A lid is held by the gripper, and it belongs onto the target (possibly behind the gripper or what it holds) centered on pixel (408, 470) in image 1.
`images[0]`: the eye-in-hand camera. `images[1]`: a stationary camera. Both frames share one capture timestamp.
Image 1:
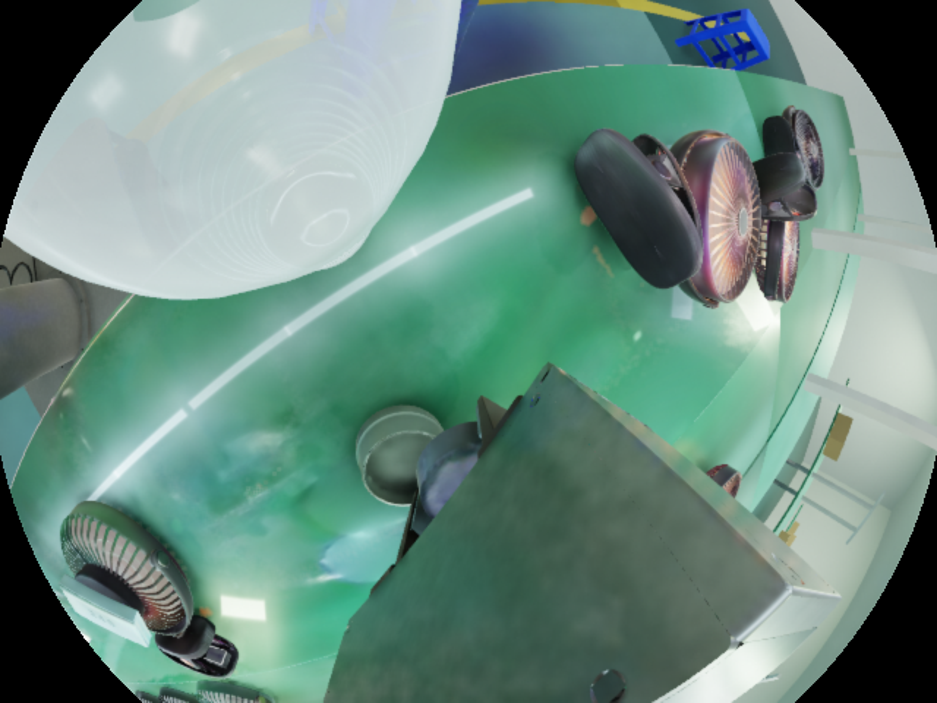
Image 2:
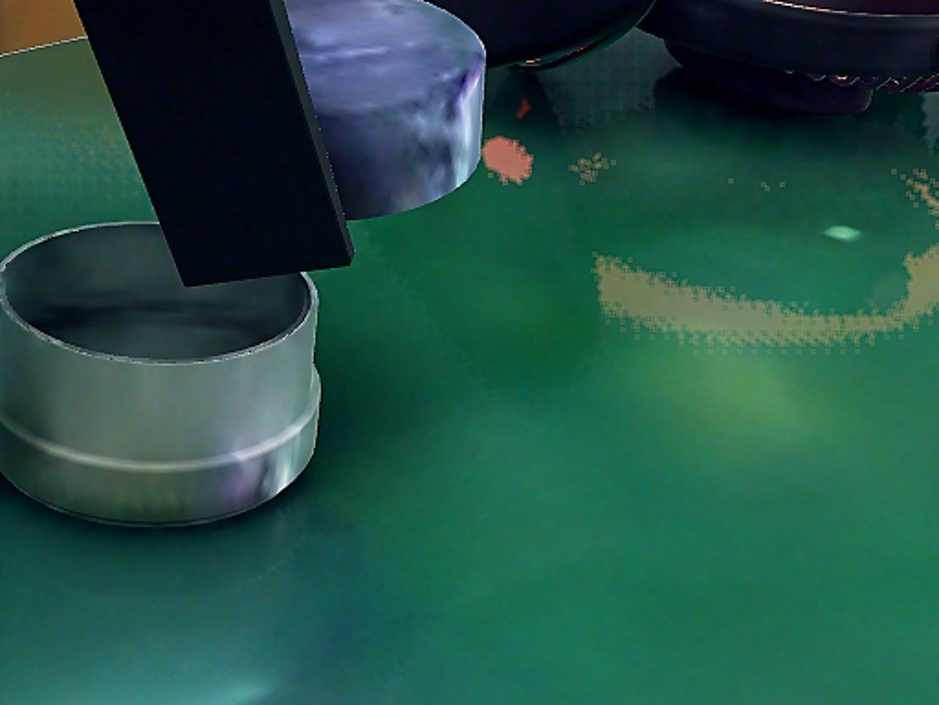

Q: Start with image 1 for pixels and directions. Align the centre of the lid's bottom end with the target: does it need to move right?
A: No
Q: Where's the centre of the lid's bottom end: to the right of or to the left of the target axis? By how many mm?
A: 33.9 mm right
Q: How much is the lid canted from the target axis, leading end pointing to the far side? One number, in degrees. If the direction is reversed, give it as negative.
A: -0.5
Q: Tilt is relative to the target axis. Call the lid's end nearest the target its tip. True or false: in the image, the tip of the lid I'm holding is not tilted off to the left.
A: True
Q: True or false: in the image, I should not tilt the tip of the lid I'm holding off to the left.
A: False
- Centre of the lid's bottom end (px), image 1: (471, 468)
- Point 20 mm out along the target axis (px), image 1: (415, 490)
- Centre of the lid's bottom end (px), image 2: (315, 143)
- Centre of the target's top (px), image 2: (157, 287)
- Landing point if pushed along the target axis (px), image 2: (306, 250)
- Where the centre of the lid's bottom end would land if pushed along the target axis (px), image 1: (459, 448)
